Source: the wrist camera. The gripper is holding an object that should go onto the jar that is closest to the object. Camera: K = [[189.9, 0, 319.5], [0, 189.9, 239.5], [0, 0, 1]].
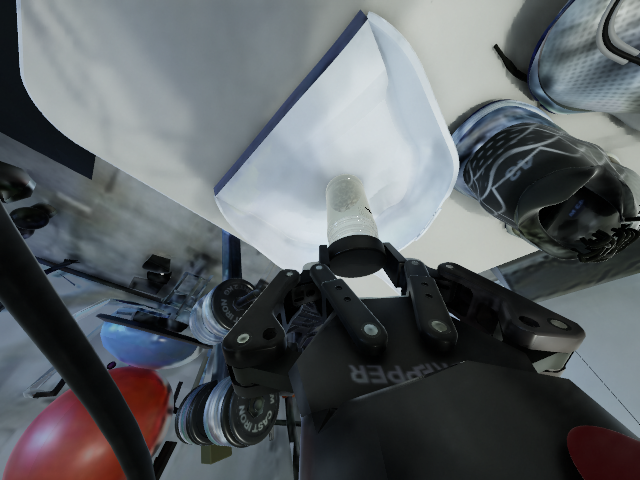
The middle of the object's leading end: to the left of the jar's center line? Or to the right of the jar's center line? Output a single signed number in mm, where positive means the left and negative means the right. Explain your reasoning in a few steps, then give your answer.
Leading end at x=354, y=252, jar at x=354, y=248
Gap along the axis ≈ 5.5 mm
Pushed straight on, it lands at x=353, y=247
Its miss has a component of 0.7 px to the left
Scale that way ≈ 1.14 px/mm
Offset = 0.7 / 1.14 = 0.6 mm
Answer: 0.6
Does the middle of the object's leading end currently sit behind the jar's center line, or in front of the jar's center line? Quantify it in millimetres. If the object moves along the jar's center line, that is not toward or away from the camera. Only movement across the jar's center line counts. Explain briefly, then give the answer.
Leading end at x=354, y=252, jar at x=354, y=248
Gap along the axis ≈ 5.5 mm
Pushed straight on, it lands at x=353, y=247
Its miss has a component of 0.6 px toward the viewer
Scale that way ≈ 0.78 px/mm
Offset = 0.6 / 0.78 = 0.8 mm
Answer: in front, 0.8 mm
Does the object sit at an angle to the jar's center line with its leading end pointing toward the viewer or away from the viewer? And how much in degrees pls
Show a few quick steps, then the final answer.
Leading end at x=354, y=252
10 mm back along its center line: x=356, y=262
If it were straight, that would be at x=355, y=260
The difference has a component of 1.4 px away from the viewer
At about 0.77 px/mm, that's 1.4 / 0.77 = 1.8 mm
Its rear end leans asin(1.8 / 10) = 10° that way, so its leading end points toward the viewer
Answer: toward, 10°
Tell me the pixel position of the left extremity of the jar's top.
x=330, y=251
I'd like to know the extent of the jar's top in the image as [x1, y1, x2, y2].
[330, 229, 378, 263]
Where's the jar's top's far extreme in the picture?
x=357, y=263
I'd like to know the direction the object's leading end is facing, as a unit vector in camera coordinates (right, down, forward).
[-0.03, -0.80, 0.60]
